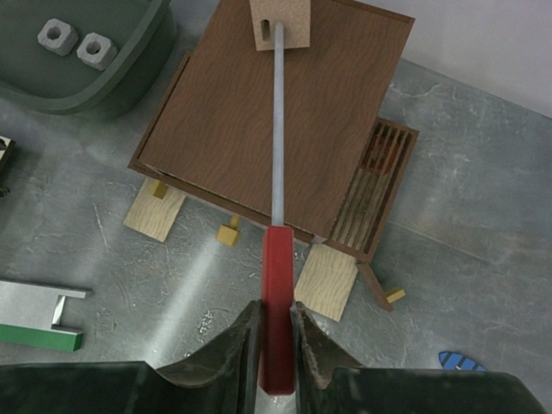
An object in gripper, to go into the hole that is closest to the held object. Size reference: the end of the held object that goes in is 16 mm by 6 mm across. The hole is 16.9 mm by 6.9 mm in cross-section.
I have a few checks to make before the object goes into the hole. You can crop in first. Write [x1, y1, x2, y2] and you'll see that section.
[220, 0, 320, 100]
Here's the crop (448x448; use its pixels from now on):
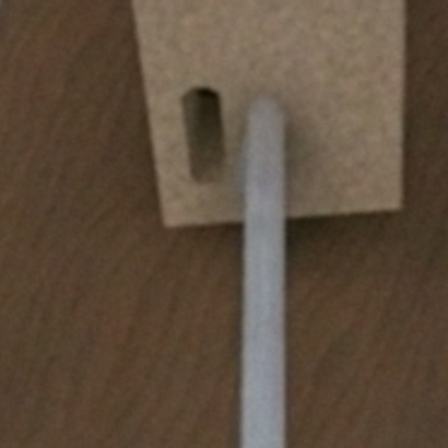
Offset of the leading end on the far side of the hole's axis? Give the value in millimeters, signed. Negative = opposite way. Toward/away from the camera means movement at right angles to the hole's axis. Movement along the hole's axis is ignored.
-1.2
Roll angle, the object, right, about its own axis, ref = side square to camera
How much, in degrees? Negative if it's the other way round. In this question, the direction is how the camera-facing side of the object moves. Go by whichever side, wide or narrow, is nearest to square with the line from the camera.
+12
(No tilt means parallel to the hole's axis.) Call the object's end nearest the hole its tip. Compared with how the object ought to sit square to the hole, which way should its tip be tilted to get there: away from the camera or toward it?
Away from the camera
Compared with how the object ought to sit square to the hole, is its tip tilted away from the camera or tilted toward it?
Toward it
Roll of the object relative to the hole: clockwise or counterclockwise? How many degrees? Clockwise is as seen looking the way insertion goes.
17 degrees clockwise
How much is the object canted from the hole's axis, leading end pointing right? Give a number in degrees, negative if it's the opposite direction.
0
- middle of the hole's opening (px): [205, 137]
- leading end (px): [259, 141]
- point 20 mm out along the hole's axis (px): [202, 201]
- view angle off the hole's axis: 28 degrees
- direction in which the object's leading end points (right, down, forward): [0.01, -0.91, 0.41]
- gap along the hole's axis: 2.9 mm
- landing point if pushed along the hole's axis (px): [259, 132]
